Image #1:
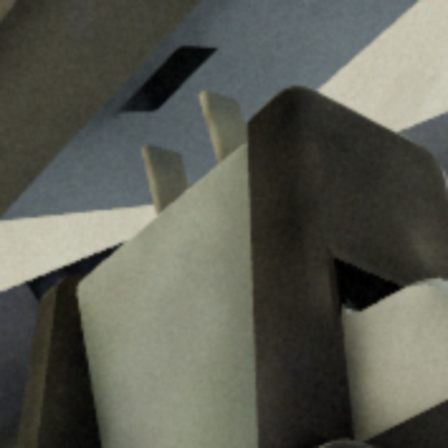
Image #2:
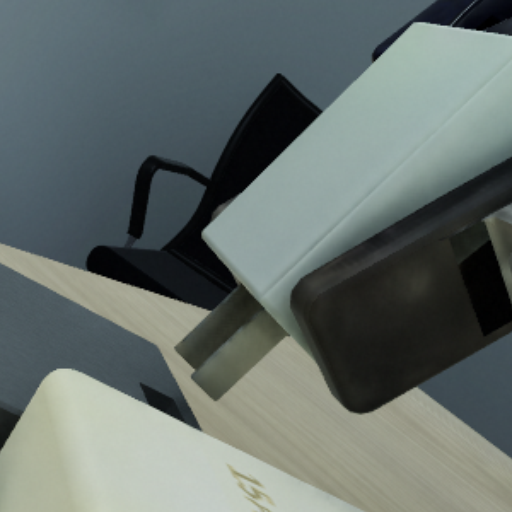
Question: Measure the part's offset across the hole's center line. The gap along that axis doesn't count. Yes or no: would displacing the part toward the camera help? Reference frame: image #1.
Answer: No
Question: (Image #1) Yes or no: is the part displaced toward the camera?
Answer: Yes
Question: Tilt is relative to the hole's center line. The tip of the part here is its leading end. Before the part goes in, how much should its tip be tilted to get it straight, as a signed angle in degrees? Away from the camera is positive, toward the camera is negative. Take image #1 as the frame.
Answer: -11.4°
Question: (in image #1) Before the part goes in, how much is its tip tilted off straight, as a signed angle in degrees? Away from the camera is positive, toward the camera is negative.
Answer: +11.4°
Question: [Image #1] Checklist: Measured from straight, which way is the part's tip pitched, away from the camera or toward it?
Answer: The tip is pitched 11.4° away from the camera.
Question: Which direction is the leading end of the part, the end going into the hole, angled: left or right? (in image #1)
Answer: right
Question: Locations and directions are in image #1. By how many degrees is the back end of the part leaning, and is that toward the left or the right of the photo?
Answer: 10.0°, toward the left.
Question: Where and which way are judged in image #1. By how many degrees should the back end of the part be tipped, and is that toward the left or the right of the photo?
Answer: 10.0°, toward the right.
